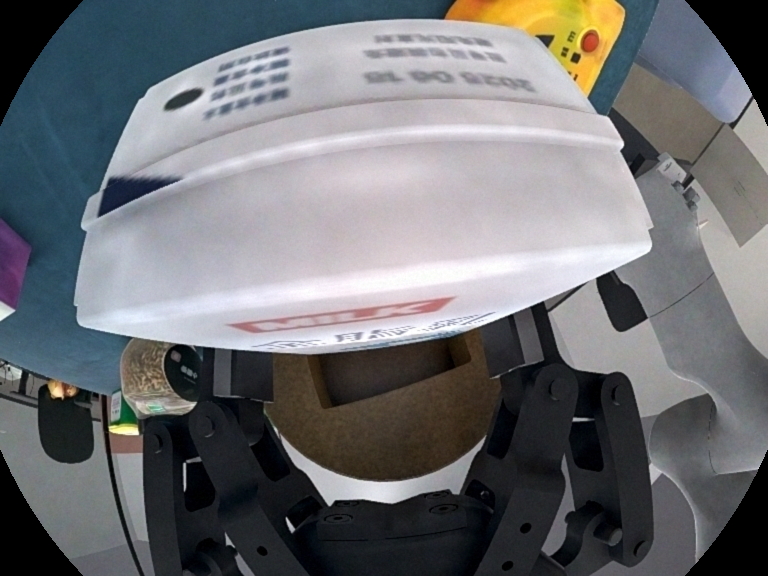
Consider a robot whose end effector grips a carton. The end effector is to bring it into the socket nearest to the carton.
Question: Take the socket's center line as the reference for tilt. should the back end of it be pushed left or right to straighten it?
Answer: right
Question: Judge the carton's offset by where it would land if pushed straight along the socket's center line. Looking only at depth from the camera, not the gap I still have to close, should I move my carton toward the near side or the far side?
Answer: Toward the near side.
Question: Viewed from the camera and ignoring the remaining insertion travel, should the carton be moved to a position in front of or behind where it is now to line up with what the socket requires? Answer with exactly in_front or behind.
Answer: in_front
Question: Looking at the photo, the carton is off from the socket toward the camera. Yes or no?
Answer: No
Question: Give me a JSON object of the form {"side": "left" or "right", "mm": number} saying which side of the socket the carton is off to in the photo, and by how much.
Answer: {"side": "left", "mm": 3}
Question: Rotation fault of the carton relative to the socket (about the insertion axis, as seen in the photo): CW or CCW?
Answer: CW
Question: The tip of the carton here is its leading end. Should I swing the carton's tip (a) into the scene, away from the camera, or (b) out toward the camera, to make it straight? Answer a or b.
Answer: b
